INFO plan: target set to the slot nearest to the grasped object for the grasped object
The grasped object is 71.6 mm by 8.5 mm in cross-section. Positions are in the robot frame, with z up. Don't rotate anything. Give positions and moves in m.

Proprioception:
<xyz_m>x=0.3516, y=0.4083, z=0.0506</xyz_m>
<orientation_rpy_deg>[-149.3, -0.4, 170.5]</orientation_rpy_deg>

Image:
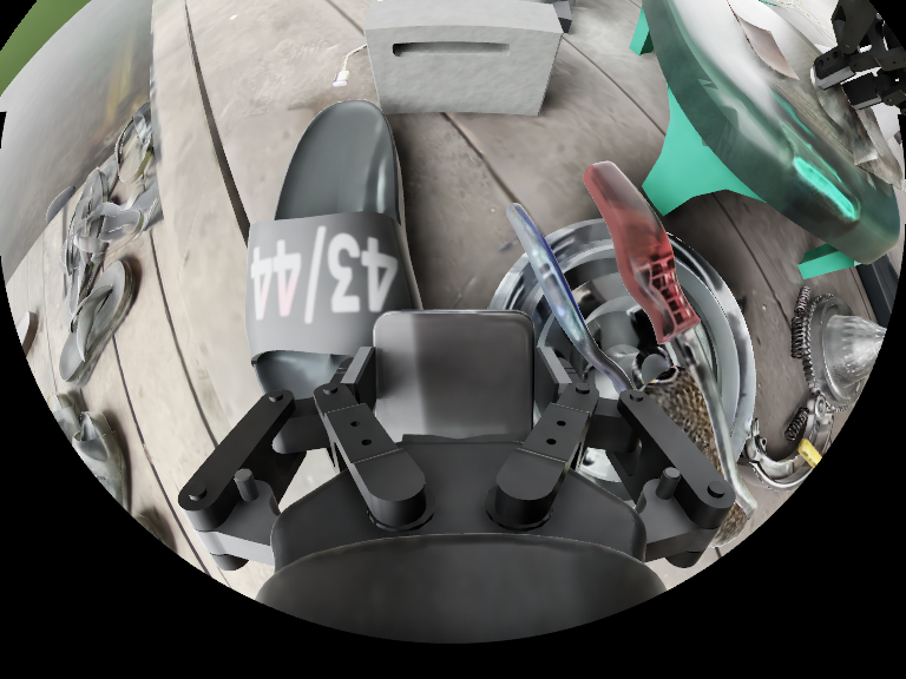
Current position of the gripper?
x=0.3516, y=0.4083, z=0.0506
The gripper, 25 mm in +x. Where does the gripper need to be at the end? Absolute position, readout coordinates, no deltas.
x=0.3766, y=0.4083, z=0.0506
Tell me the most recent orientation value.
[-149.3, -0.4, 170.5]
